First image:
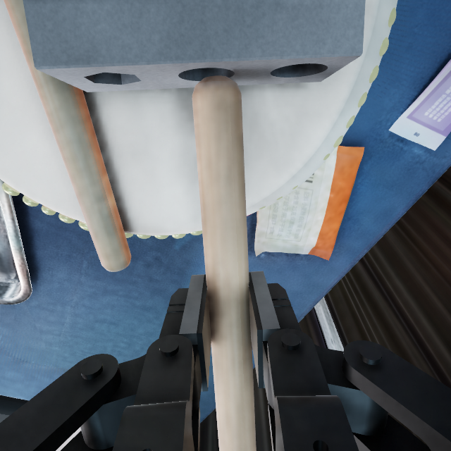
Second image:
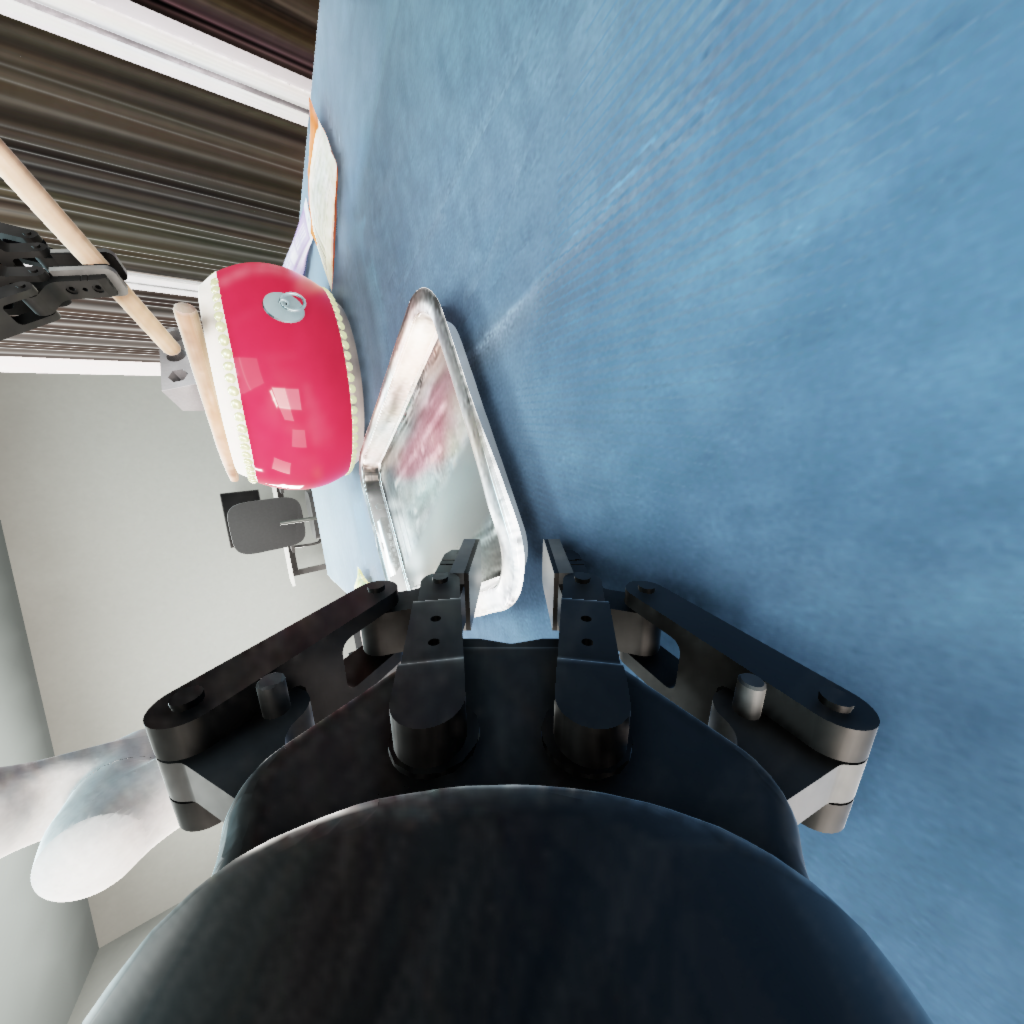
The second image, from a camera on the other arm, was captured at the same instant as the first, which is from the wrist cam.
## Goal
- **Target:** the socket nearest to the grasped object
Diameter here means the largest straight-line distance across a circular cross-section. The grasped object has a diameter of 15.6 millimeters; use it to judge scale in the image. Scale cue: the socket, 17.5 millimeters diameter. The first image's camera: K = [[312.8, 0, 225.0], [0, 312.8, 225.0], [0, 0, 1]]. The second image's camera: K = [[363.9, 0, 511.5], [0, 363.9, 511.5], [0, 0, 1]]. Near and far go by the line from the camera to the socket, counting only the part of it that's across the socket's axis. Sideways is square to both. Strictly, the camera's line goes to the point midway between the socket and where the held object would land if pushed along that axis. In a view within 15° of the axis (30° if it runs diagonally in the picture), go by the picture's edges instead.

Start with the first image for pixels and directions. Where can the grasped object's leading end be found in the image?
(215, 78)
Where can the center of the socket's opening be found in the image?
(206, 75)
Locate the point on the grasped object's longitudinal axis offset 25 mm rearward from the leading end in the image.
(220, 159)
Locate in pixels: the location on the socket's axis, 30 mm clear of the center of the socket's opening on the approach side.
(212, 171)
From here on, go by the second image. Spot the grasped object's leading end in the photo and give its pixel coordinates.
(175, 352)
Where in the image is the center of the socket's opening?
(176, 355)
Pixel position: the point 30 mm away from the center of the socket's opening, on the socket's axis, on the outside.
(153, 329)
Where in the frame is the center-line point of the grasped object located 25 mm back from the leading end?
(155, 331)
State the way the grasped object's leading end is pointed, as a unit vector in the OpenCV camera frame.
[-0.09, 0.43, 0.90]
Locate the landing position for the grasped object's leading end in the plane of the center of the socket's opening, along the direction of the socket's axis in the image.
(175, 353)
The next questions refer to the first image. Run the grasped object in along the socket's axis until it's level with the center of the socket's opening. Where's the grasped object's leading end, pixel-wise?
(215, 74)
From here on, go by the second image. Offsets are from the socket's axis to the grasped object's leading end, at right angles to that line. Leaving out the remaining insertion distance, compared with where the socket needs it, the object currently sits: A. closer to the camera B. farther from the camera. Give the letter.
B
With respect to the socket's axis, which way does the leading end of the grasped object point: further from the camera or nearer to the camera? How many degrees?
1° nearer
